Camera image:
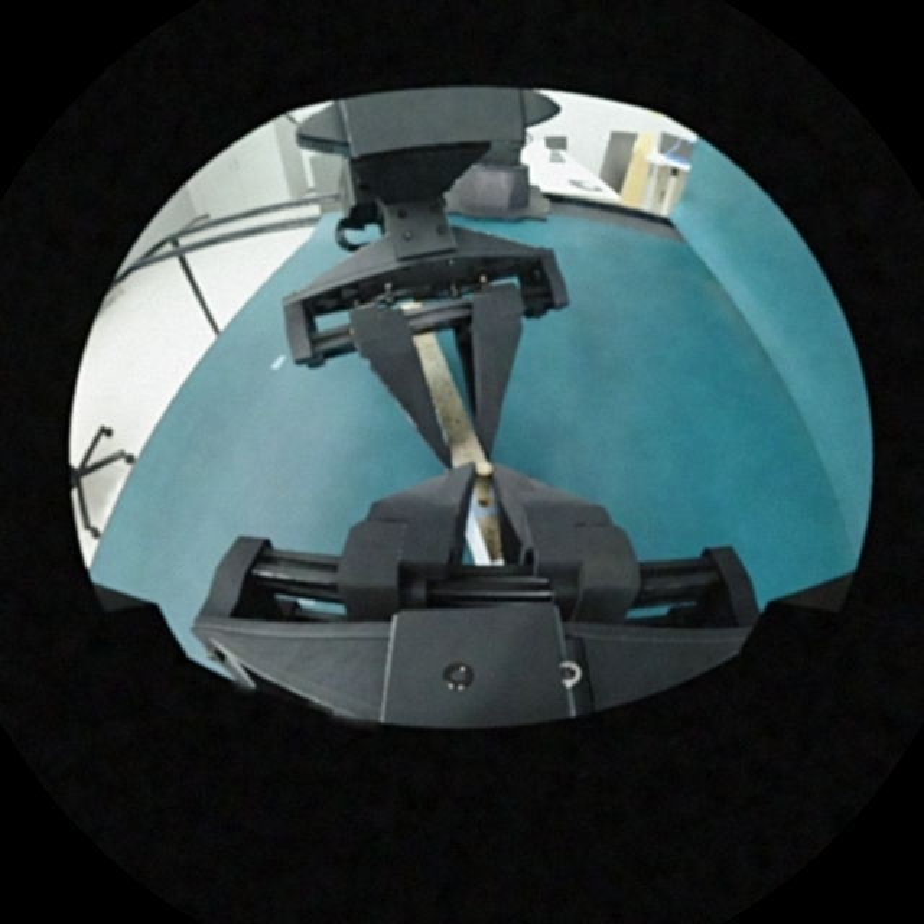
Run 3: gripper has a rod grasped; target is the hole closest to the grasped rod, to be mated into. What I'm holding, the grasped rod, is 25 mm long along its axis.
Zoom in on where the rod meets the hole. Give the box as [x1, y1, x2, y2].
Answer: [430, 420, 580, 570]
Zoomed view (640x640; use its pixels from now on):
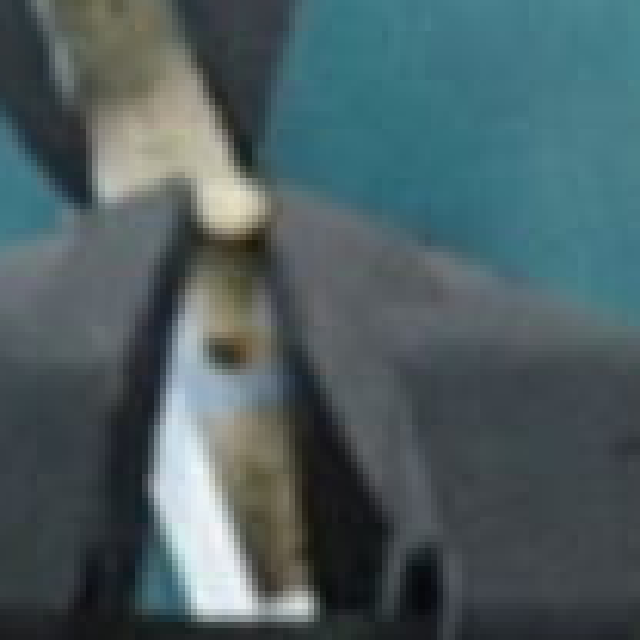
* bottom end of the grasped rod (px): [221, 315]
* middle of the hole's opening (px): [233, 344]
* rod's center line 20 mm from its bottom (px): [229, 230]
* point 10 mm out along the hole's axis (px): [237, 305]
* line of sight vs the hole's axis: 27°
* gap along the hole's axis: 5.7 mm
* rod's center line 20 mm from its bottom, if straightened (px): [228, 228]
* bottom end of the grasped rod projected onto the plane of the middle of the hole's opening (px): [219, 337]
